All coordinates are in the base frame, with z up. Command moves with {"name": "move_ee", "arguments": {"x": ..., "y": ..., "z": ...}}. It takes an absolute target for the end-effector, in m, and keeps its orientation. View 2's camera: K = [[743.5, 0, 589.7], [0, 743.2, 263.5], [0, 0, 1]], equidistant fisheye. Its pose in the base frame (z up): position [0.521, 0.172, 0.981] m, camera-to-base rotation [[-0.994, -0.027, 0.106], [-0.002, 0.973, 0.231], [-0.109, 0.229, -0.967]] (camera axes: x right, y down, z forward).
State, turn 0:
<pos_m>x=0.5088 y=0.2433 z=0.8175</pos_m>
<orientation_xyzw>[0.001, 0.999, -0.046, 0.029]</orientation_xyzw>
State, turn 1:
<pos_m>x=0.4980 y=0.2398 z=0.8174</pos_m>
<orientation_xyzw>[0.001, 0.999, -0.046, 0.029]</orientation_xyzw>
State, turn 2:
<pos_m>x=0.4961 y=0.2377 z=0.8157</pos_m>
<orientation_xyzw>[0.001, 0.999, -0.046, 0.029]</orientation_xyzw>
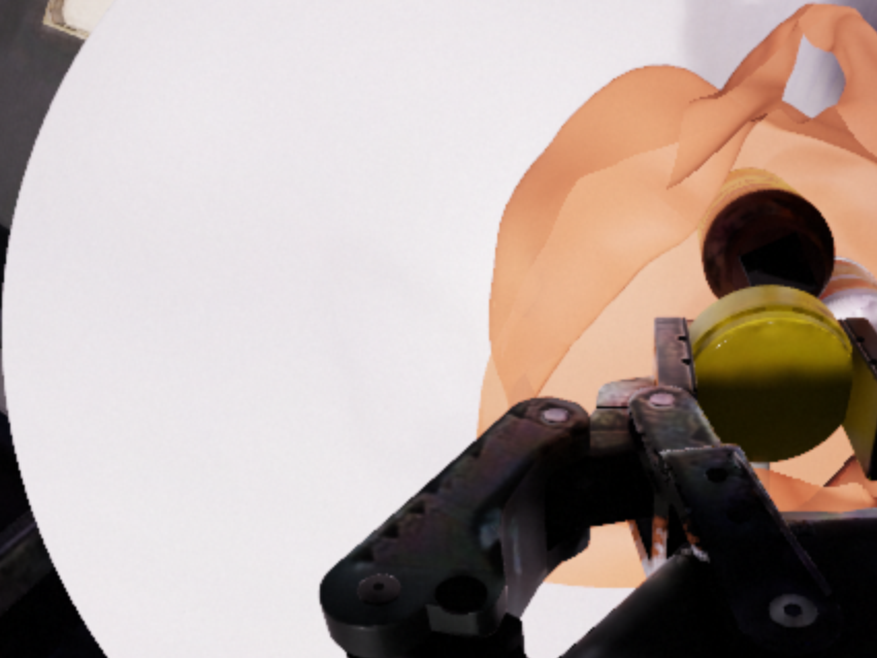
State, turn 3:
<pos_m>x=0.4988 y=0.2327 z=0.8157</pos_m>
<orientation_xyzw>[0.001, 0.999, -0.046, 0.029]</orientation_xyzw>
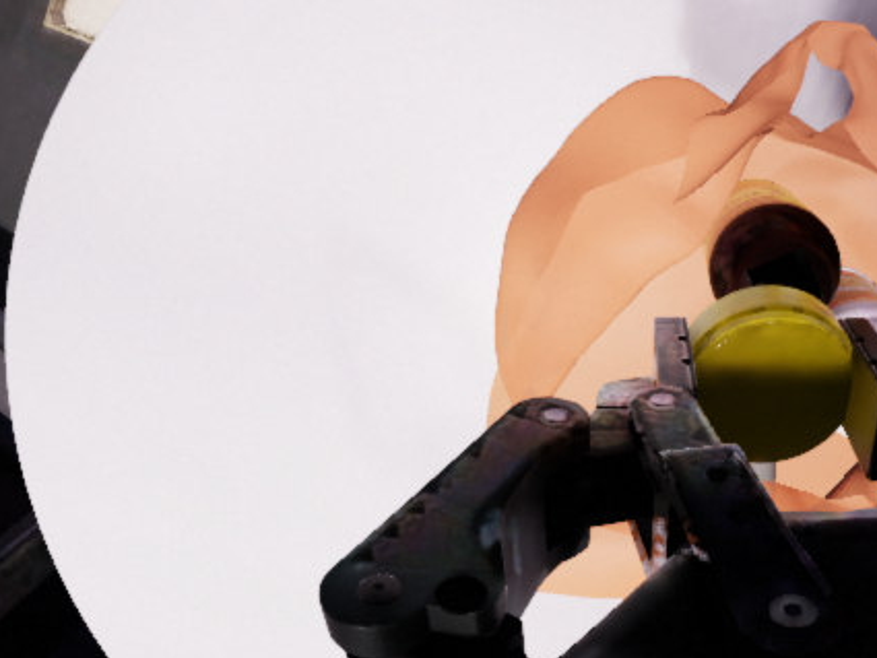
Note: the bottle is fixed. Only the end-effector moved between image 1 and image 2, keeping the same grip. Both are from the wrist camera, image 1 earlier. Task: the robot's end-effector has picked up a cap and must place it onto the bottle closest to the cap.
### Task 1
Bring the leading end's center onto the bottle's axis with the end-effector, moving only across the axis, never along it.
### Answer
{"name": "move_ee", "arguments": {"x": 0.4818, "y": 0.2355, "z": 0.8157}}
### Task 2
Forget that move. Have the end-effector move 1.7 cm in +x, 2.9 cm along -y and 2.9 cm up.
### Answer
{"name": "move_ee", "arguments": {"x": 0.5158, "y": 0.2037, "z": 0.8447}}
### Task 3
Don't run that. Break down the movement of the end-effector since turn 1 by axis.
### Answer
x=0.0008 y=-0.0071 z=-0.0017
